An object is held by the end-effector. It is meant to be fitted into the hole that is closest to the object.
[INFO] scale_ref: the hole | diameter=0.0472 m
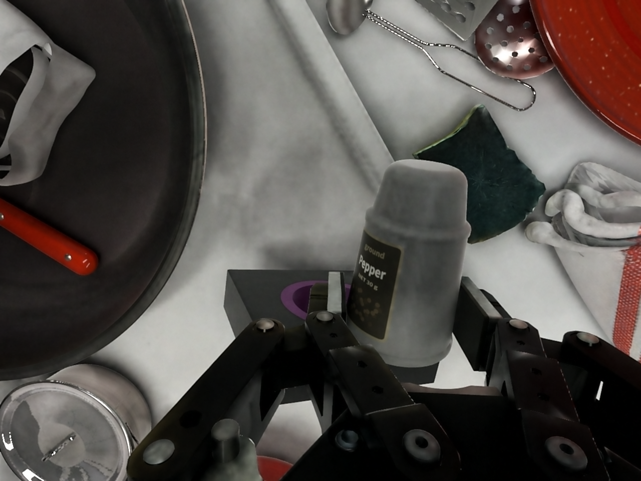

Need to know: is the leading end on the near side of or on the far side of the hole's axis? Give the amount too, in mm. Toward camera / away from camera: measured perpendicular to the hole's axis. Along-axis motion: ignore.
29 mm to the near side
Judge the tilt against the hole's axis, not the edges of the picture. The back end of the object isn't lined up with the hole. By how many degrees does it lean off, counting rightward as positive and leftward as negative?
-2°
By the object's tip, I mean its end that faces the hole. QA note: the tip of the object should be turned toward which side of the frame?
Left
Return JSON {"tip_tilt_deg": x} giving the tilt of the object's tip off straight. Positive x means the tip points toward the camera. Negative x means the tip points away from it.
{"tip_tilt_deg": -8}
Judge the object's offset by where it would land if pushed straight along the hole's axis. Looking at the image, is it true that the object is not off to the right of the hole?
No
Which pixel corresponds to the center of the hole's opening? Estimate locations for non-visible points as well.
(338, 302)
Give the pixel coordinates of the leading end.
(395, 330)
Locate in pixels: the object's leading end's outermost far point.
(396, 303)
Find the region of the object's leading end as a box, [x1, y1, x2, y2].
[341, 301, 451, 368]
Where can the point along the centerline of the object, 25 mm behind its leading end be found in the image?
(405, 278)
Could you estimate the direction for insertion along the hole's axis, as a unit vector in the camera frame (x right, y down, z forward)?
[-0.16, 0.96, 0.25]
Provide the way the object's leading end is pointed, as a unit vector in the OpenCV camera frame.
[-0.09, 0.92, 0.38]
